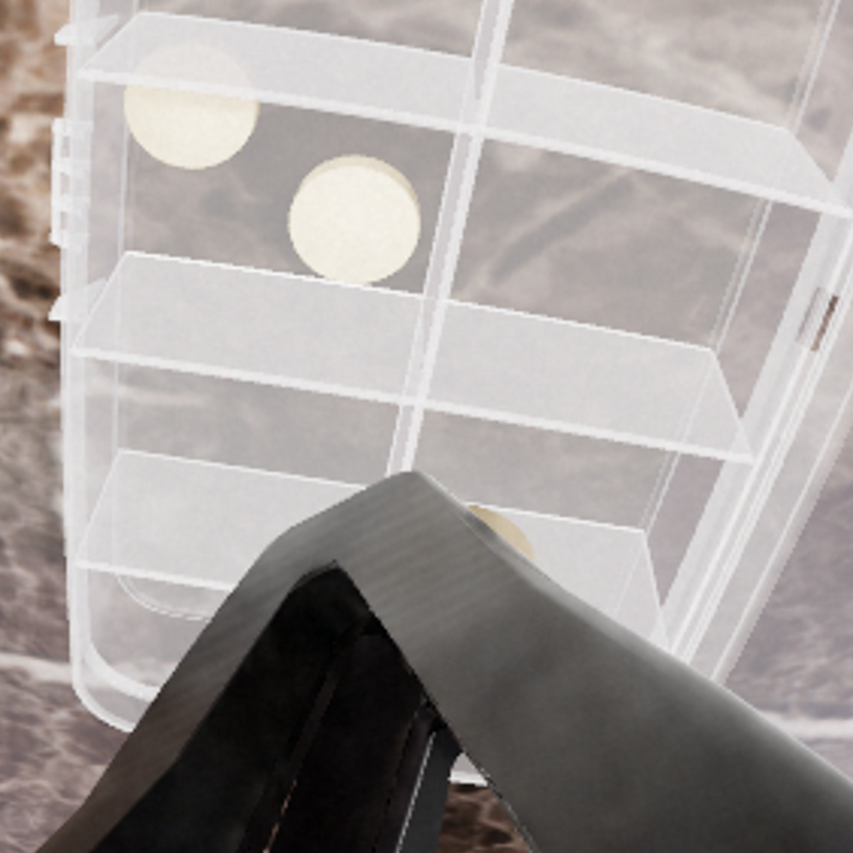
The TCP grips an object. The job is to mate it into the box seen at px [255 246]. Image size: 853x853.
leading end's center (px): [470, 540]
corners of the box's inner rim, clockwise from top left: [78, 80], [472, 136], [416, 400], [71, 348]
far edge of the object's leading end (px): [461, 584]
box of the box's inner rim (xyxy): [71, 80, 472, 400]
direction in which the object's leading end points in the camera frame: [0.24, -0.69, 0.68]
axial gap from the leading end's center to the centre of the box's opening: 4.9 mm
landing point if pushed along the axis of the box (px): [469, 505]
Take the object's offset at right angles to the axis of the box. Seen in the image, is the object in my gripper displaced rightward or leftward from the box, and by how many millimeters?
Rightward, 20.5 mm
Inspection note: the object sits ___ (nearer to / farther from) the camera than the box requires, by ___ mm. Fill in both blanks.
Farther from, 23.8 mm
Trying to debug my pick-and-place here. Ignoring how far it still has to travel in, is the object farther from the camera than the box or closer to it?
Farther
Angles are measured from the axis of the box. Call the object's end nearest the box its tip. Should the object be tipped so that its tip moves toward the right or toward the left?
Its tip should move toward the left.
